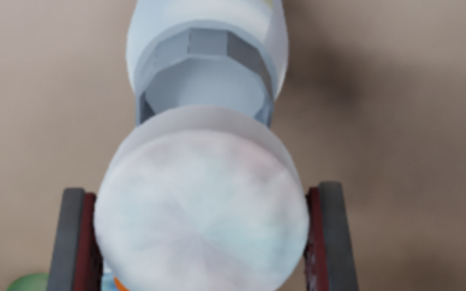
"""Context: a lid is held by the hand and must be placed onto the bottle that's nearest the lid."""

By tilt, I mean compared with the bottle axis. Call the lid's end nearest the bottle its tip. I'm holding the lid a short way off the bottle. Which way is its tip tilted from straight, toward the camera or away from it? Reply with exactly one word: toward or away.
away
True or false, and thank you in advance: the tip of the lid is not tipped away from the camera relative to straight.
False
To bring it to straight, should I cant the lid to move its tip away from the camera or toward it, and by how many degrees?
Tip toward the camera, 17°
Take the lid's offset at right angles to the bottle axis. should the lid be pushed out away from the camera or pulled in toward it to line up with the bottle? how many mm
pushed out away from the camera, 3.2 mm
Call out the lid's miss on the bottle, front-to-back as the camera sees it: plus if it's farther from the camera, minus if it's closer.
-3.2 mm
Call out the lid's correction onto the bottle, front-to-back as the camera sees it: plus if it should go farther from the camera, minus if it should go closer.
+3.2 mm
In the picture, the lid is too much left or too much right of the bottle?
Too much right
